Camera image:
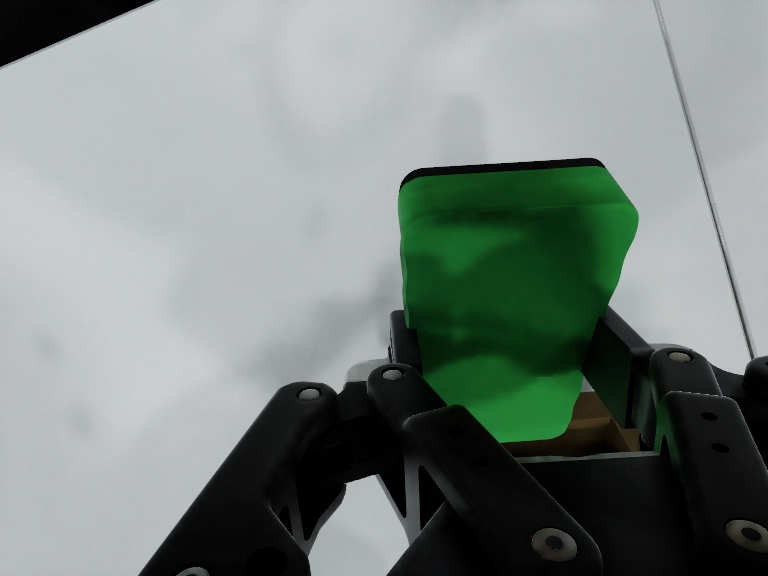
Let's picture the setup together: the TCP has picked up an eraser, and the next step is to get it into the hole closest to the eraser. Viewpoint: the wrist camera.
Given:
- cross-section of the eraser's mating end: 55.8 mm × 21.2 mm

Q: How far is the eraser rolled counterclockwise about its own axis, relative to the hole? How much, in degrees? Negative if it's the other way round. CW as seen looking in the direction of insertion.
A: -1.8

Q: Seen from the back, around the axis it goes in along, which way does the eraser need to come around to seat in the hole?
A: Counterclockwise

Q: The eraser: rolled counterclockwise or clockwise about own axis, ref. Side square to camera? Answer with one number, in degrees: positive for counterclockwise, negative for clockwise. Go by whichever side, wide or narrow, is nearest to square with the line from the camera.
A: 16.4

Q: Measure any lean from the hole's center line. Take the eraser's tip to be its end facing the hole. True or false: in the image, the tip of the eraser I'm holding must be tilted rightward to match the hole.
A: True

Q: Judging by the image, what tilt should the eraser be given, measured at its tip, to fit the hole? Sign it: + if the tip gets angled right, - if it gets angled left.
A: 3.1°

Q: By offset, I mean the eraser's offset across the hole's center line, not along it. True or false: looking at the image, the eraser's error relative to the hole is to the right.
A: False

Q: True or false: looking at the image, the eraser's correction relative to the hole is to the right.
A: True

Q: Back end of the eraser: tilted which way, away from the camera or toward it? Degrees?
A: Toward the camera, 7.1°

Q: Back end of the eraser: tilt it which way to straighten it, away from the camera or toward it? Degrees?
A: Away from the camera, 7.1°
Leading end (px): [482, 419]
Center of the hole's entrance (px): [550, 446]
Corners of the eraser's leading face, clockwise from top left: [413, 399], [541, 391], [555, 440], [418, 449]
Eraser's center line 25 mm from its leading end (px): [488, 378]
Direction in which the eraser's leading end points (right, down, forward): [0.05, 0.72, 0.70]

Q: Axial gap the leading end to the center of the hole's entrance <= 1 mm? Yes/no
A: No
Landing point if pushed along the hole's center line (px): [481, 442]
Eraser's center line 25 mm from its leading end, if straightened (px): [485, 371]
